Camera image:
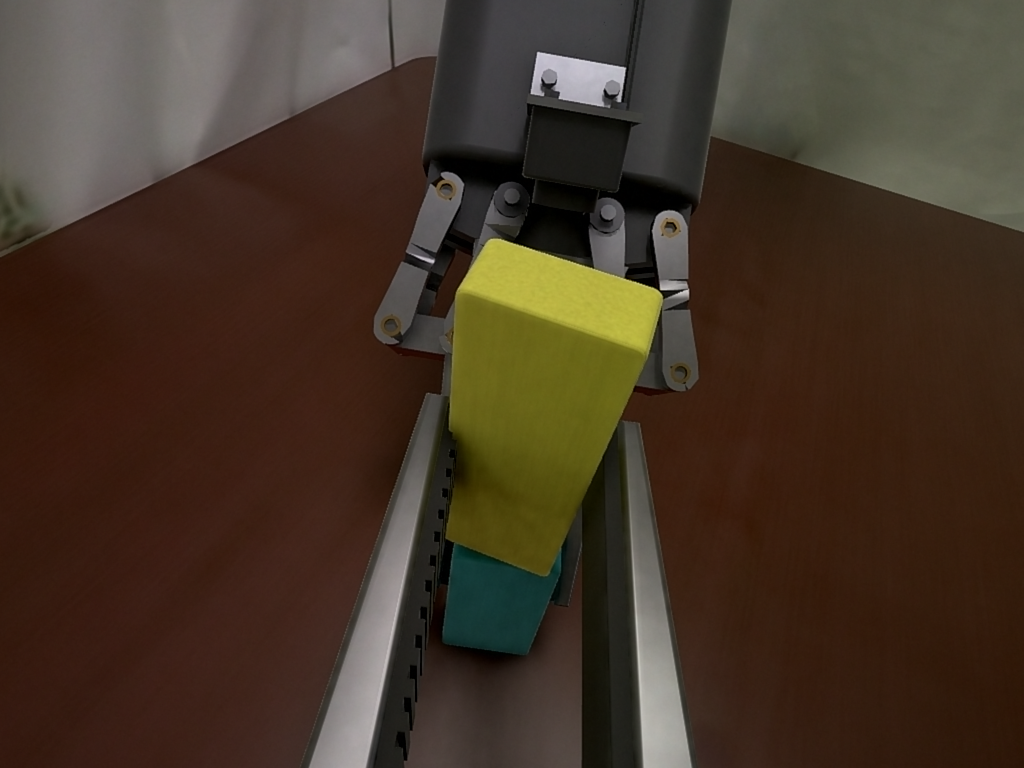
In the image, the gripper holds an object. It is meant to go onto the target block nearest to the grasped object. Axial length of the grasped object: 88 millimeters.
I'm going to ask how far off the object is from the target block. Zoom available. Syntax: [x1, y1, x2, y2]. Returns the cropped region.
[190, 80, 780, 670]
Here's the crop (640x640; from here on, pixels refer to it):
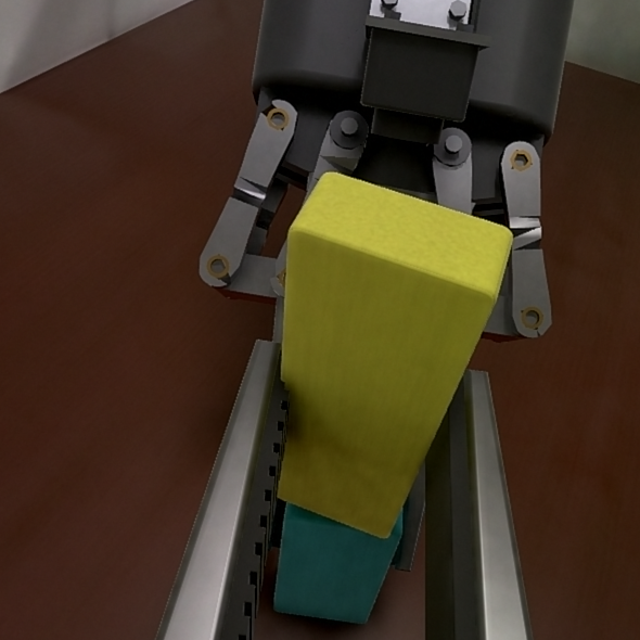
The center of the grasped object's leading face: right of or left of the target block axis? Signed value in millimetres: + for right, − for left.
-1.9
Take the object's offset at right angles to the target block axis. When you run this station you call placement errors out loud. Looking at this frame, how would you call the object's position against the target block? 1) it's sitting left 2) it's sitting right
1
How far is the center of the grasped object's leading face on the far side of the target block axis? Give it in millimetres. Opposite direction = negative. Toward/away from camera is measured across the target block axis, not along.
-0.4
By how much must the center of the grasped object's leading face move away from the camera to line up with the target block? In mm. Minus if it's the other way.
0.4
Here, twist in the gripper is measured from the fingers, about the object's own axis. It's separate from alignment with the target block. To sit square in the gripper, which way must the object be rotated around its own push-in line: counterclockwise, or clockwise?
It must be rotated counterclockwise, by 14 degrees.
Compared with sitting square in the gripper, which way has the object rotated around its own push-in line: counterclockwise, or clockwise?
It has rotated clockwise, by 14 degrees.
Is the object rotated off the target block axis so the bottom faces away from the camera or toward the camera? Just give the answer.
Away
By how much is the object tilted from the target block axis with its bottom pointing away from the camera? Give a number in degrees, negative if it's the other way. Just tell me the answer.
6
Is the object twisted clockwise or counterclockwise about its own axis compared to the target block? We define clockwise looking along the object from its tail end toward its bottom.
Clockwise
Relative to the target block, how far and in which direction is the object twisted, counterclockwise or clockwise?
It's twisted 14° clockwise.
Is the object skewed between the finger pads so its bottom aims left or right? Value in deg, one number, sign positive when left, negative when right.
0
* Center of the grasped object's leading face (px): [339, 494]
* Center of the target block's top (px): [346, 498]
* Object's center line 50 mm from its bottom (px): [366, 382]
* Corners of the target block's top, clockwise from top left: [293, 464], [403, 480], [402, 534], [284, 518]
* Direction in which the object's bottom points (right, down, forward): [-0.11, 0.60, 0.79]
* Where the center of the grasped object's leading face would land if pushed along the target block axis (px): [338, 498]
